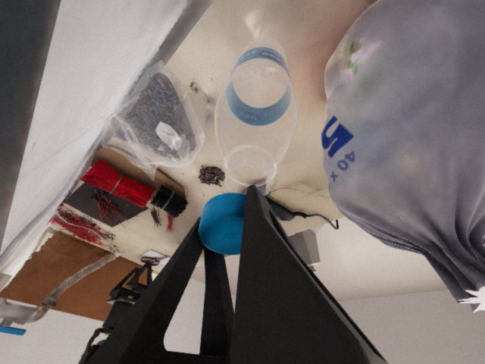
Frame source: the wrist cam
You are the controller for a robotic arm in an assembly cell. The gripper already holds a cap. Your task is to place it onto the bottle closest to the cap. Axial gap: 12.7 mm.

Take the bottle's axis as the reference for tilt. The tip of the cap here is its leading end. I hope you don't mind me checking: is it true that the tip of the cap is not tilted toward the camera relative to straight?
Yes
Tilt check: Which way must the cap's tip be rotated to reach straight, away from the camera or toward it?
The tip must be rotated 9° toward the camera.
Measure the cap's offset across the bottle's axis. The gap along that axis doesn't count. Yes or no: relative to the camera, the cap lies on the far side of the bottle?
Yes
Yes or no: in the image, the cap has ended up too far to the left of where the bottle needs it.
Yes
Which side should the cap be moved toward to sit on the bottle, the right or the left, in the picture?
right
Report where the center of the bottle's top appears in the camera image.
[248, 183]
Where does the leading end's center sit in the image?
[232, 215]
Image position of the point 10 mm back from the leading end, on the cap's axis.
[231, 230]
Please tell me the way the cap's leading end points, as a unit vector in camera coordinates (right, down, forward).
[-0.01, -0.60, 0.80]
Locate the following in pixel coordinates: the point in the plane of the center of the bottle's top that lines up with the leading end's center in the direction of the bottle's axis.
[235, 197]
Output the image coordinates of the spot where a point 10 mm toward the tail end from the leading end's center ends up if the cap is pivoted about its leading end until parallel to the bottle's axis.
[229, 231]
